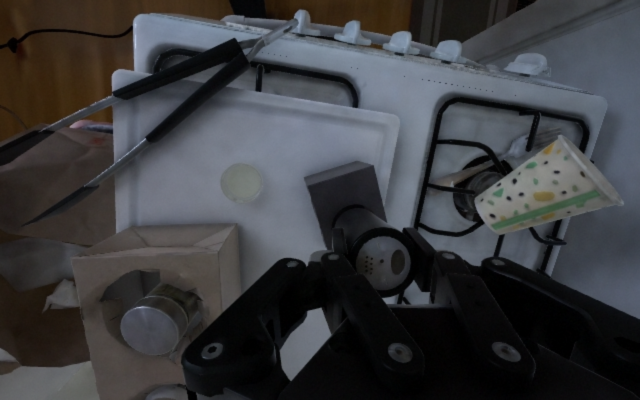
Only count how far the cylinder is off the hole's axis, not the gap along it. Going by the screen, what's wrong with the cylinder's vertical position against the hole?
It's high

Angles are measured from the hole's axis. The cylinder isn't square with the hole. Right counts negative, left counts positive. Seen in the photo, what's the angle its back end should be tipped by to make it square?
-7°

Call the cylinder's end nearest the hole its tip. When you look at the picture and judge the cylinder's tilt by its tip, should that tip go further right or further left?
The tip should go further left.

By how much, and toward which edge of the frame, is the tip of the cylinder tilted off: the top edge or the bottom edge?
9° toward the bottom edge

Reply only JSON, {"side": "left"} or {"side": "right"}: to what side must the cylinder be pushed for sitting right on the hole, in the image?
{"side": "right"}

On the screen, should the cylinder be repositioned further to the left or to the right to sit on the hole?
It should be repositioned further to the right.
